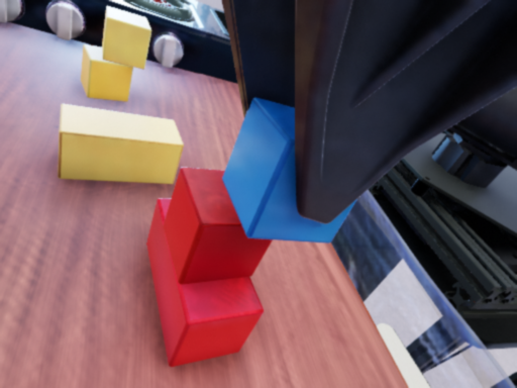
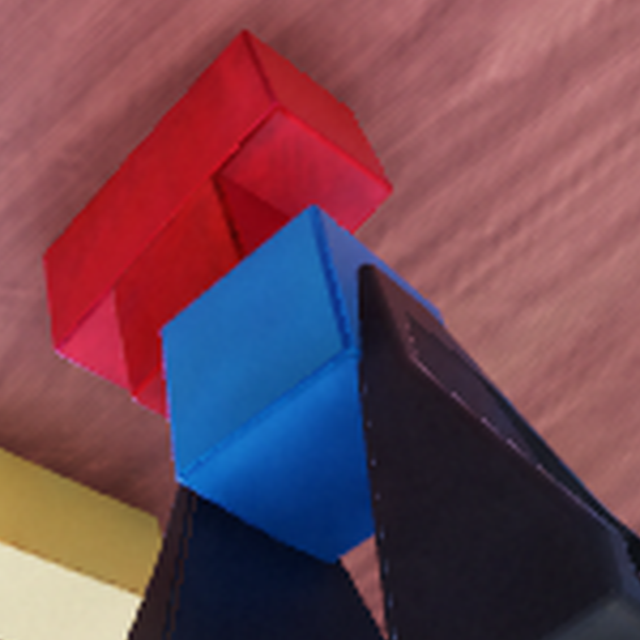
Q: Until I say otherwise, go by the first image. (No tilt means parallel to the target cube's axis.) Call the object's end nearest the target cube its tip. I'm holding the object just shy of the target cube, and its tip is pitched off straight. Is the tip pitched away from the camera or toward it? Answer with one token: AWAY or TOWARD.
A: TOWARD
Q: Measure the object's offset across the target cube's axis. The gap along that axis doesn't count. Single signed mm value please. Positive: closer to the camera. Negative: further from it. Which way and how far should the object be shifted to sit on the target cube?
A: -7.6
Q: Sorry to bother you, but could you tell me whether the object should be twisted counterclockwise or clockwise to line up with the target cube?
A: Counterclockwise
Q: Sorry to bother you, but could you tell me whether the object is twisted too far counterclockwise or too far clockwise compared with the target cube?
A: Clockwise
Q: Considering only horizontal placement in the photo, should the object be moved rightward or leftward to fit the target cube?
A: It should be moved leftward.
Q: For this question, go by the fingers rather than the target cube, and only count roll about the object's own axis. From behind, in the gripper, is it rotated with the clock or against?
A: with
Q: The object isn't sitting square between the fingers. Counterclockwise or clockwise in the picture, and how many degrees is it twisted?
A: Clockwise, 6°
